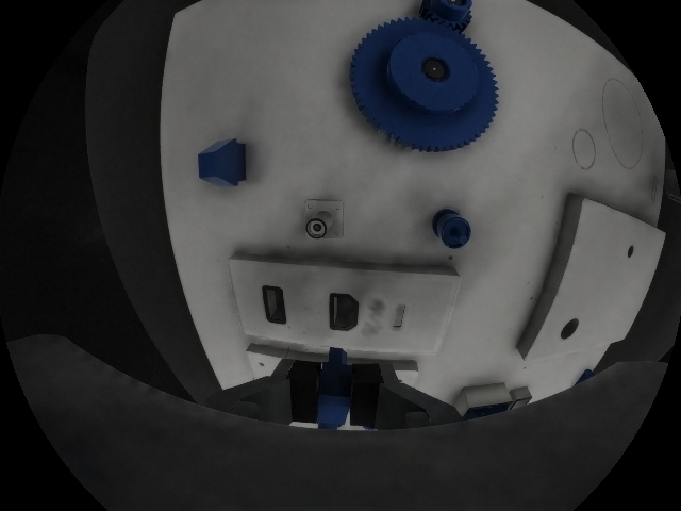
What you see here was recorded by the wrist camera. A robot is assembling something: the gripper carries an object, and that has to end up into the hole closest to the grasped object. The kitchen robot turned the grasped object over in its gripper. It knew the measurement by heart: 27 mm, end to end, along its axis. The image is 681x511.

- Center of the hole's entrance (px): [343, 313]
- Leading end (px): [336, 361]
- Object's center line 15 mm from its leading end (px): [334, 387]
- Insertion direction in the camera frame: [0.13, -0.38, 0.92]
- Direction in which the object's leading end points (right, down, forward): [0.04, -0.36, 0.93]
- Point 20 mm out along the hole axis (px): [338, 340]
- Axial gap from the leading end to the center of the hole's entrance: 22.3 mm
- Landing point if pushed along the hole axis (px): [342, 330]
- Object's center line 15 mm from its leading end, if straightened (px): [331, 387]

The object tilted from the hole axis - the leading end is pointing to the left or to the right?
Left

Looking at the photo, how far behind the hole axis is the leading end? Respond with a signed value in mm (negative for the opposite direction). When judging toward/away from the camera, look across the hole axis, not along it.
+11.6

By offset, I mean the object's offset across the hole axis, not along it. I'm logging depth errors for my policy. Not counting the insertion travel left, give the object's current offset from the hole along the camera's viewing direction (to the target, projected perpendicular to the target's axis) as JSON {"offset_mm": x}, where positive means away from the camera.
{"offset_mm": 11.6}
